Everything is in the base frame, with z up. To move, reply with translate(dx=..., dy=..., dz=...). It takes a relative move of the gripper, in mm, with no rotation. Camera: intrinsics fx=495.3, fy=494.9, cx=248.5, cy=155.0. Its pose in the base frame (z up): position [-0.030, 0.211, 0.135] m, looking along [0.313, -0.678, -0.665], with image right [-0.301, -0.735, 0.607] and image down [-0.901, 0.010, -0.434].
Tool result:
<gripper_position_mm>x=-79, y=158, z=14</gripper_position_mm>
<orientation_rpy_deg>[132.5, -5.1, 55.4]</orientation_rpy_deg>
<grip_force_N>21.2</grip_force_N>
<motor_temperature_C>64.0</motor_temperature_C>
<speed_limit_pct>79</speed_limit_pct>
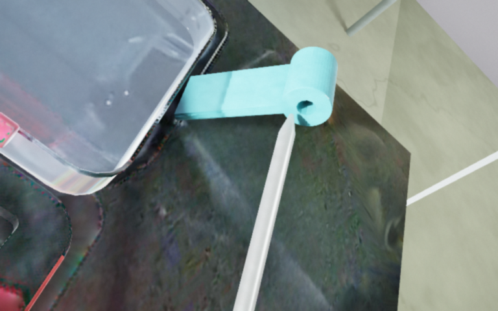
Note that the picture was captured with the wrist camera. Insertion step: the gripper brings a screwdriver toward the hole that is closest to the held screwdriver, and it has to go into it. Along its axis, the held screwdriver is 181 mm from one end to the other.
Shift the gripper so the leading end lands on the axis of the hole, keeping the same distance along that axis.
translate(dx=-2, dy=-2, dz=4)
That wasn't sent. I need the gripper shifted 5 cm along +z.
translate(dx=0, dy=0, dz=50)
